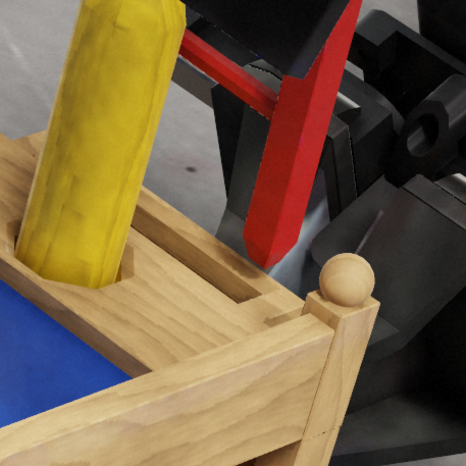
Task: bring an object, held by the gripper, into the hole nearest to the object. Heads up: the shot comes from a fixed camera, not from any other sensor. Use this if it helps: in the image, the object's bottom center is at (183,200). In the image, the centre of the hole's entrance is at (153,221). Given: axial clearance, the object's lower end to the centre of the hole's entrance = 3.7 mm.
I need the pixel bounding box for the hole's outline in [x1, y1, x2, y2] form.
[47, 146, 265, 298]

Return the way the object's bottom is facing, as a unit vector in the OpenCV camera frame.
[-0.17, 0.76, 0.63]

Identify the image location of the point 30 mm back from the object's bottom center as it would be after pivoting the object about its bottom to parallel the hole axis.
(225,51)

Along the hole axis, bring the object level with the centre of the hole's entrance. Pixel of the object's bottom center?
(177,218)

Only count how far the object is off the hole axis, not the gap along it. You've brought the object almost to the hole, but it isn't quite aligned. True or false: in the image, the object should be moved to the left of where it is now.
True

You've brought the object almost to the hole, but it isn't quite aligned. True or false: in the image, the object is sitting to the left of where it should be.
False

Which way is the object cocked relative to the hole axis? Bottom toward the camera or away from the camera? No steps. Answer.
Away

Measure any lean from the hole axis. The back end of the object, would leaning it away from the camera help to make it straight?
Yes

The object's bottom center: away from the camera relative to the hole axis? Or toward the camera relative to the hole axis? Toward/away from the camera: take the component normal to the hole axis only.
Away

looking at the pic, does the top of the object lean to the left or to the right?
left

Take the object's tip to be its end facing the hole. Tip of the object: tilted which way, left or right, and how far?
2° to the right
